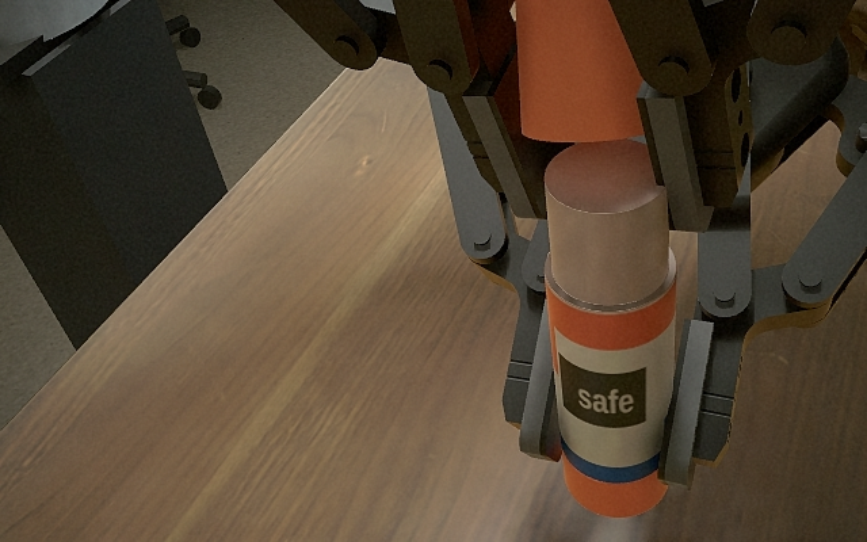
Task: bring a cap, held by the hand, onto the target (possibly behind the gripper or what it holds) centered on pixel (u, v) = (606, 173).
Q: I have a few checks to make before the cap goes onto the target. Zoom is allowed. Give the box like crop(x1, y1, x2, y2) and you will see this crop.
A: crop(410, 0, 770, 360)
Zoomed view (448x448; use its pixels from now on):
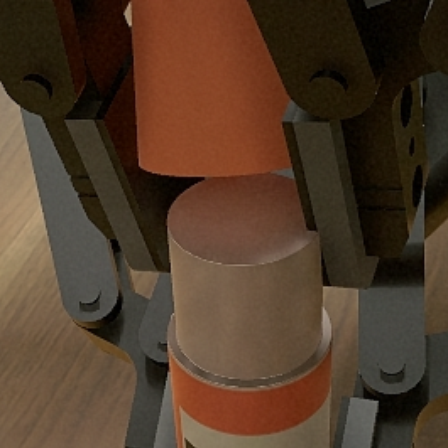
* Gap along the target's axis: 6 mm
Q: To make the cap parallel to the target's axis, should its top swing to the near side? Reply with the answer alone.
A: Yes
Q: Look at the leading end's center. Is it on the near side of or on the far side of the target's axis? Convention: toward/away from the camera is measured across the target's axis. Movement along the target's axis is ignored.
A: Far side
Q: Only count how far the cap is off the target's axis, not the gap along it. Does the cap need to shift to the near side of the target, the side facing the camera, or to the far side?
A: near
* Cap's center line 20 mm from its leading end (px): [222, 25]
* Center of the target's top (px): [244, 215]
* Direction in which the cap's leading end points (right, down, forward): [0.09, 0.94, 0.32]
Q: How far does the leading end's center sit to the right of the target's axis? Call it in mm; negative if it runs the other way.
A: -2
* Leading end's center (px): [226, 158]
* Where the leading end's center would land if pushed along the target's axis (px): [228, 192]
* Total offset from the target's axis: 7 mm
